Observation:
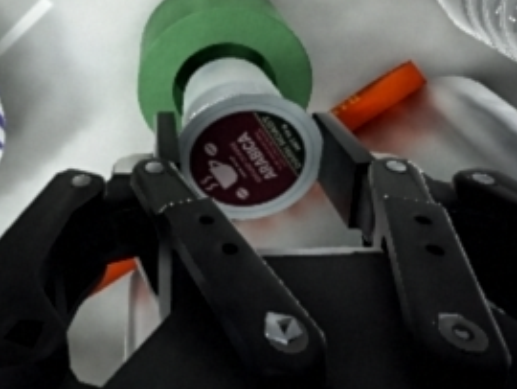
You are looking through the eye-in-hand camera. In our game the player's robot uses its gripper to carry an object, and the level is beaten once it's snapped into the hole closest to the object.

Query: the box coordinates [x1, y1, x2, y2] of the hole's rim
[172, 42, 276, 135]
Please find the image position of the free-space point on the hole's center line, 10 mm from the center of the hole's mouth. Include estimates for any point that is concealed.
[227, 102]
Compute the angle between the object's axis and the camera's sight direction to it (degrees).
30°
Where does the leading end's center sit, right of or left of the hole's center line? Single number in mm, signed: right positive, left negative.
0
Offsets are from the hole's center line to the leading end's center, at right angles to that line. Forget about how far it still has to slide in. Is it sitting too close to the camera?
No
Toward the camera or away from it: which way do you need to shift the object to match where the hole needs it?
Toward
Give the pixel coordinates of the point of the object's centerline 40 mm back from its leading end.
[244, 152]
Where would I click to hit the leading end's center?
[227, 96]
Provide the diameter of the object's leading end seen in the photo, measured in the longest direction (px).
87 px
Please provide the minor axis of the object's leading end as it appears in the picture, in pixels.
75 px
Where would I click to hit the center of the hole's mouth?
[224, 90]
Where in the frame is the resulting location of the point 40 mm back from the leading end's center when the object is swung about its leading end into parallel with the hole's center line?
[242, 152]
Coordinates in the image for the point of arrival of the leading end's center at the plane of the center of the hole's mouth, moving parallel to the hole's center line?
[226, 95]
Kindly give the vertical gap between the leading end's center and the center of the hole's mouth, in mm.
1 mm
